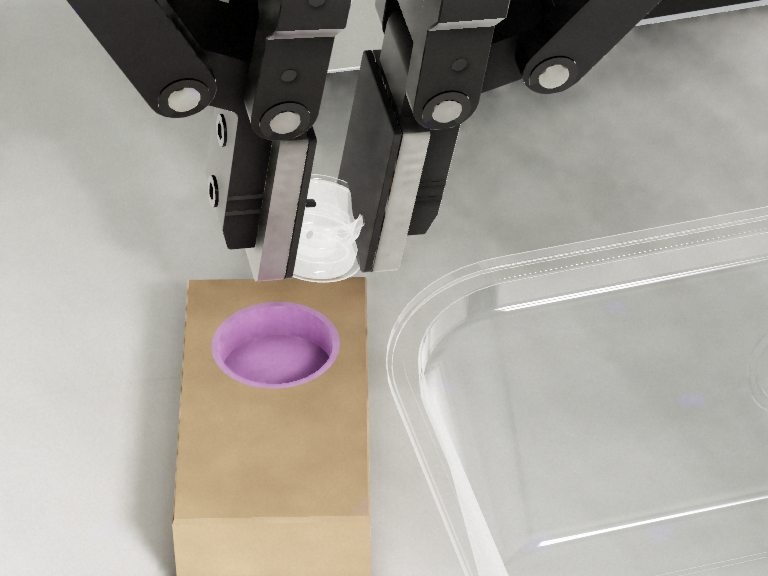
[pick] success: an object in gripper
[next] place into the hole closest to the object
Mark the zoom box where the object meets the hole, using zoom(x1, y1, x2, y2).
zoom(100, 110, 450, 460)
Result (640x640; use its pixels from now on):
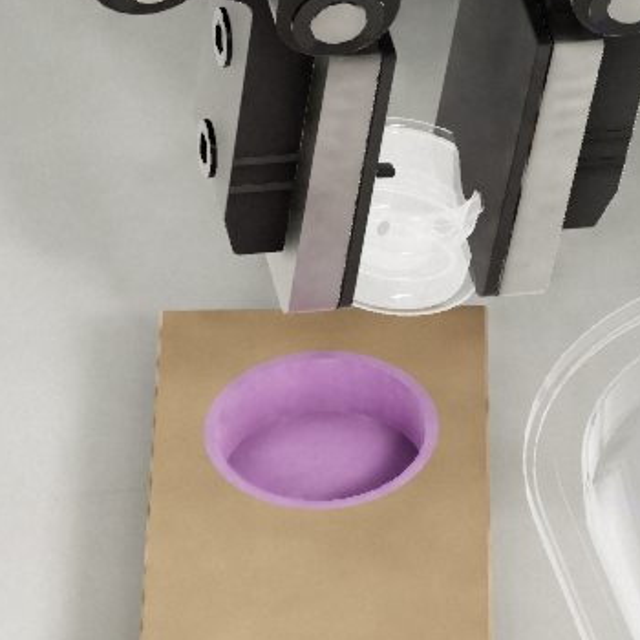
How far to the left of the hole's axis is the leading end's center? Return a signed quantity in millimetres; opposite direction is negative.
-7
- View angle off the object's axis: 56°
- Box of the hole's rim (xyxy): [216, 359, 426, 500]
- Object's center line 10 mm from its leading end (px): (403, 182)
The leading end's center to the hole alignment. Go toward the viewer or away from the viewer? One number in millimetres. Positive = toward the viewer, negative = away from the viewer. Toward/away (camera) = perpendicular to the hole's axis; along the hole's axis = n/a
7
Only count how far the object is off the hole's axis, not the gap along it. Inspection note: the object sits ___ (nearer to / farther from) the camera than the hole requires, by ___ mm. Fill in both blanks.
Farther from, 7 mm
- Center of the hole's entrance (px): (321, 428)
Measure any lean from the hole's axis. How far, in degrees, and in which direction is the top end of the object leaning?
11° to the right
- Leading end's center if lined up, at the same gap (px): (315, 312)
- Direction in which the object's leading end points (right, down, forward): [-0.18, 0.81, 0.56]
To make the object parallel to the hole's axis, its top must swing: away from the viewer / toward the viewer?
Toward
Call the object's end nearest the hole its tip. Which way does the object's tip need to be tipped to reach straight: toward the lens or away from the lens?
Away from the lens, by 6°.
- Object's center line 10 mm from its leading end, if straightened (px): (384, 188)
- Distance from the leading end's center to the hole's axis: 10 mm
